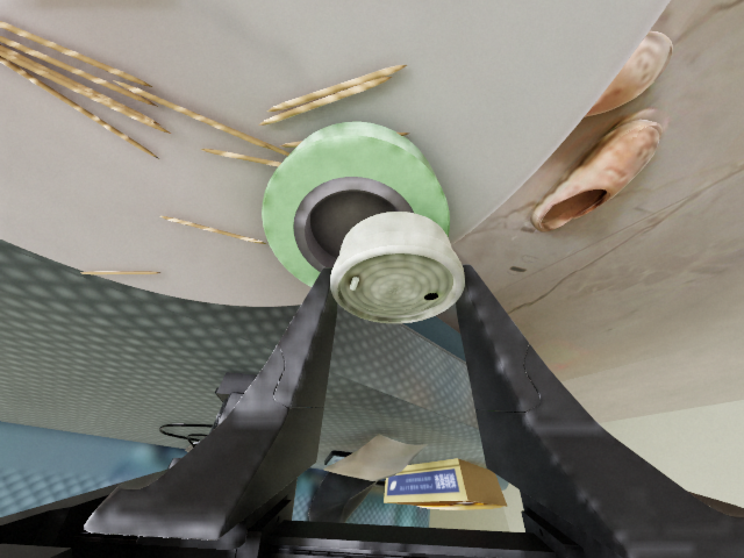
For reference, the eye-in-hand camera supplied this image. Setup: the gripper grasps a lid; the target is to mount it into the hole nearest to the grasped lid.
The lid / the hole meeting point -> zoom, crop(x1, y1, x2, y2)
crop(200, 30, 550, 380)
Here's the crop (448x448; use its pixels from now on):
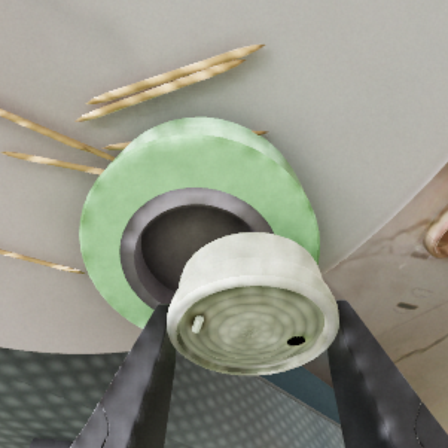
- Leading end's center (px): (249,289)
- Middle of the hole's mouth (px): (200,268)
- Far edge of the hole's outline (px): (202,316)
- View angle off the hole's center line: 34.5°
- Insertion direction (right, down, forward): [0.02, -0.69, 0.72]
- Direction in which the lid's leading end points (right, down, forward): [0.03, -0.79, 0.61]
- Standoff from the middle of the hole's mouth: 18.0 mm
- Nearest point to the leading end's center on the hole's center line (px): (196,297)
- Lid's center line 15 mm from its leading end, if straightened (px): (251,320)
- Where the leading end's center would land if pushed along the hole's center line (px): (246,260)

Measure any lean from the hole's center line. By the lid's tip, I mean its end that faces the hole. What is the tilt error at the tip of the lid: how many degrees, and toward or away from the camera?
8.5° toward the camera

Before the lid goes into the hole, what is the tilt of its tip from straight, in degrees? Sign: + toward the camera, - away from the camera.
+8.5°

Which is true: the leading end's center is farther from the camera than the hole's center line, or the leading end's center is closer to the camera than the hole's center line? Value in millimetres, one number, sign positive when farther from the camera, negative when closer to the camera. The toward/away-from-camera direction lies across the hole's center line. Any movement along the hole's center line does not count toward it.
-4.3

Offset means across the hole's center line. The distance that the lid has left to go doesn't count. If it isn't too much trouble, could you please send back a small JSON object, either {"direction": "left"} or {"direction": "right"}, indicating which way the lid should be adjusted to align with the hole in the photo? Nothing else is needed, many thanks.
{"direction": "left"}

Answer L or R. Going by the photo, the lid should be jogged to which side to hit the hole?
L
